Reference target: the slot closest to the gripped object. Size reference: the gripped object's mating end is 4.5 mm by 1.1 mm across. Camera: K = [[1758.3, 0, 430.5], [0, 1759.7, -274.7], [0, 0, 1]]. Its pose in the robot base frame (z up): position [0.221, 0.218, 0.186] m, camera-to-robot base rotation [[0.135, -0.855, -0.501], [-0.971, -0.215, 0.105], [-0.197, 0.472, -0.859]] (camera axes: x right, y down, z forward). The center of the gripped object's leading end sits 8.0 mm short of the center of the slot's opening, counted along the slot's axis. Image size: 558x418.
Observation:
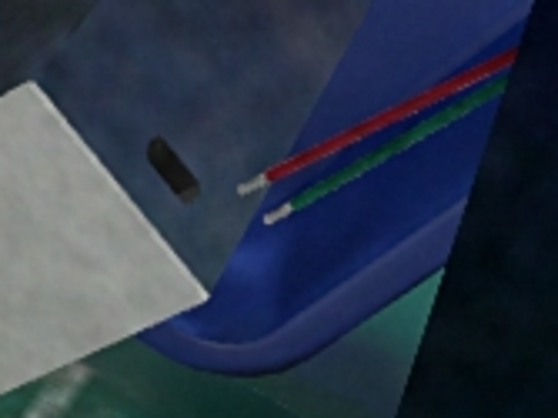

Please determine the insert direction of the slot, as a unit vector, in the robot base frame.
[-0.72, 0.69, 0.00]

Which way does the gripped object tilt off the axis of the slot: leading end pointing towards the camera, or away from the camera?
Towards

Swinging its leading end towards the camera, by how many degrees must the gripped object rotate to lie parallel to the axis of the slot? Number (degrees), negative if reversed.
-3

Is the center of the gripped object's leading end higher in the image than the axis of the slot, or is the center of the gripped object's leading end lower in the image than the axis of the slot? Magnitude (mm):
5.8 mm lower

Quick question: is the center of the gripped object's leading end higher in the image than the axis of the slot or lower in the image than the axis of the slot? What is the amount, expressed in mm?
5.8 mm lower

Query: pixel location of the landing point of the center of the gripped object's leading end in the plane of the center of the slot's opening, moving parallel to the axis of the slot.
(187, 237)

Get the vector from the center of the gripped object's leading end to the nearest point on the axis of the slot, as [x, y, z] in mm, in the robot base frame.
[2.9, 3.0, -4.5]

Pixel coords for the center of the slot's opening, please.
(173, 170)

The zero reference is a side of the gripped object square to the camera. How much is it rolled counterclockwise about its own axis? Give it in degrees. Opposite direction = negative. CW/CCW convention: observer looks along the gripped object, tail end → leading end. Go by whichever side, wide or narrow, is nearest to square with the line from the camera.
26

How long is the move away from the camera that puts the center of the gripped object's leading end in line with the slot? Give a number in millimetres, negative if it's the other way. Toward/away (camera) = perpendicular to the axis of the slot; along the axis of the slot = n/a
1.9

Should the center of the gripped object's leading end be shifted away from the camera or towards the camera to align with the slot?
Away

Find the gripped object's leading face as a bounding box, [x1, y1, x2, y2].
[236, 186, 268, 224]

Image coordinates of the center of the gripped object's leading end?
(252, 205)

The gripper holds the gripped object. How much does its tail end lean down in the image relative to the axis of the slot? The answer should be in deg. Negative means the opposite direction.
-2

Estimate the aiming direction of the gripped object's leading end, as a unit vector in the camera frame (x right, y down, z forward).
[-0.78, 0.50, 0.37]

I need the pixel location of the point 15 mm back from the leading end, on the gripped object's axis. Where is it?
(386, 134)

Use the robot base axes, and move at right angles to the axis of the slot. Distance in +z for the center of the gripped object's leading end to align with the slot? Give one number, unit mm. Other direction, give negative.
-4.5

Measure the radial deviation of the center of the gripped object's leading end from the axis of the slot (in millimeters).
6.1
